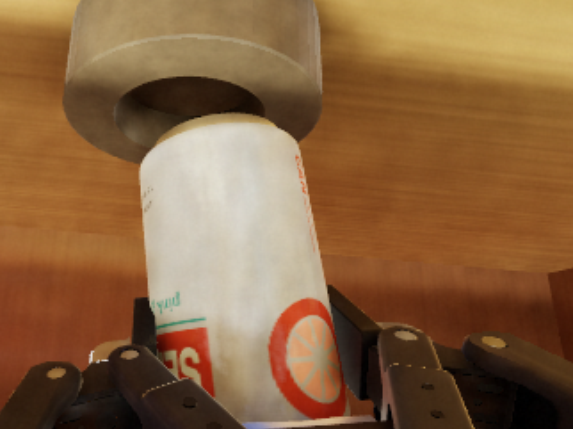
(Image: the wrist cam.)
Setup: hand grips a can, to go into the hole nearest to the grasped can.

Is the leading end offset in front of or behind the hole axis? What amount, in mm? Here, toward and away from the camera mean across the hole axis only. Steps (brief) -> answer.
Leading end at [214, 145], hole at [188, 121]
Gap along the axis ≈ 15.5 mm
Pushed straight in, it lands at [215, 108]
Its miss has a component of 12.6 px toward the viewer
Scale that way ≈ 1.32 px/mm
Offset = 12.6 / 1.32 = 9.5 mm
Answer: 9.5 mm in front
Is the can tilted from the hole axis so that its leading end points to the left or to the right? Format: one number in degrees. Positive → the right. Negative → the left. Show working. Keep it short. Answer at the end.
Leading end at [214, 145]
50 mm back along its center line: [232, 277]
If it were straight, that would be at [211, 277]
The difference has a component of 20.5 px to the right
At about 2.97 px/mm, that's 20.5 / 2.97 = 6.9 mm
Its rear end leans asin(6.9 / 50) = 8° that way, so its leading end points to the left
Answer: -8
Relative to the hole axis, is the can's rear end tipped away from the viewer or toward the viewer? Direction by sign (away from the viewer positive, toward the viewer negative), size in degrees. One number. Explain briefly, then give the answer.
If it were straight, the can would be seen about 63° from end-on
It's seen about 63° from end-on
Its rear end leans 63 - 63 = 0°
Answer: 0
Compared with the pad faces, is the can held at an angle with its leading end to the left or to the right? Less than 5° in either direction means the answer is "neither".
neither
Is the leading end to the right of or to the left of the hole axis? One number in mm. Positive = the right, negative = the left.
10.5
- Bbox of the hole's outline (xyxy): [114, 76, 266, 154]
